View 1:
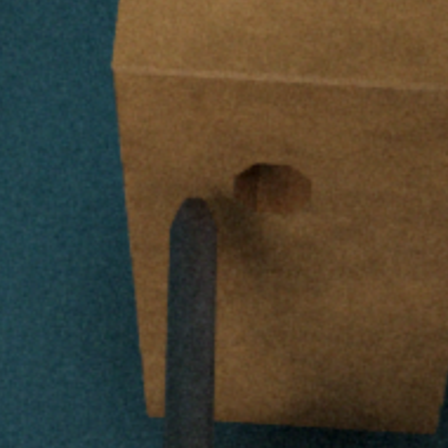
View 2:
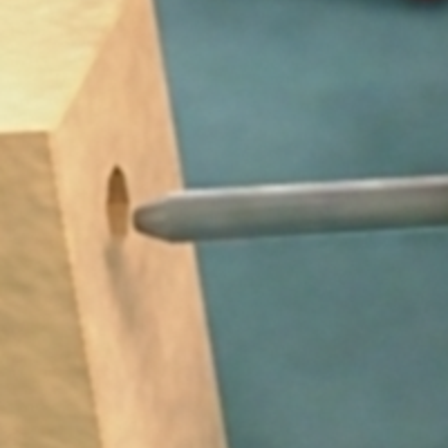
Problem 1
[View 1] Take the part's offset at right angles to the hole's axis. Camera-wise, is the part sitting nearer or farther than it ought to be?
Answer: nearer
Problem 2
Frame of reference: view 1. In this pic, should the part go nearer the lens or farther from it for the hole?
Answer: Farther
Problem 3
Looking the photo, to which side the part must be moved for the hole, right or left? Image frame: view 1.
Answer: Right
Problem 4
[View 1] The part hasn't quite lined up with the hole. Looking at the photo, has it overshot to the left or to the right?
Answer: It has overshot to the left.
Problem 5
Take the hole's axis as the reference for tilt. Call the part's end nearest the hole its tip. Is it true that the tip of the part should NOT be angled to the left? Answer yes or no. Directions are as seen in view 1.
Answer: yes
